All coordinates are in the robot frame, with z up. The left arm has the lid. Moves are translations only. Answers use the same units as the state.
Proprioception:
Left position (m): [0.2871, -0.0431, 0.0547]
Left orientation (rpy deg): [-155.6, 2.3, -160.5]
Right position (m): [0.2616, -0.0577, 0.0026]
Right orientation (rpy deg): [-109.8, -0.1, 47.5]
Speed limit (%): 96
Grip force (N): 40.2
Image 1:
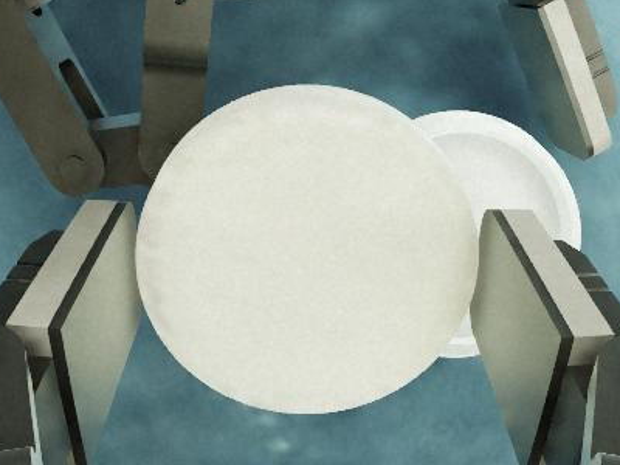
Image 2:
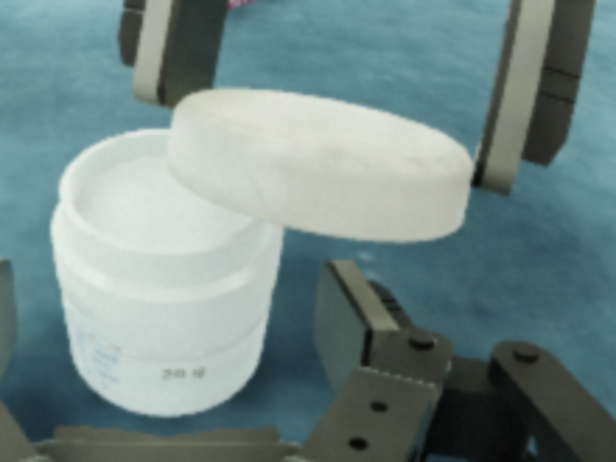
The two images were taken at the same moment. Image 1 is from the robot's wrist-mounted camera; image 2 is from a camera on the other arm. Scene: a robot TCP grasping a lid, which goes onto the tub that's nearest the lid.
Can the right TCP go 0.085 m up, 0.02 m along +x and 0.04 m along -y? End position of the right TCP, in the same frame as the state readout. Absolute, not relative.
[0.2816, -0.0977, 0.0876]
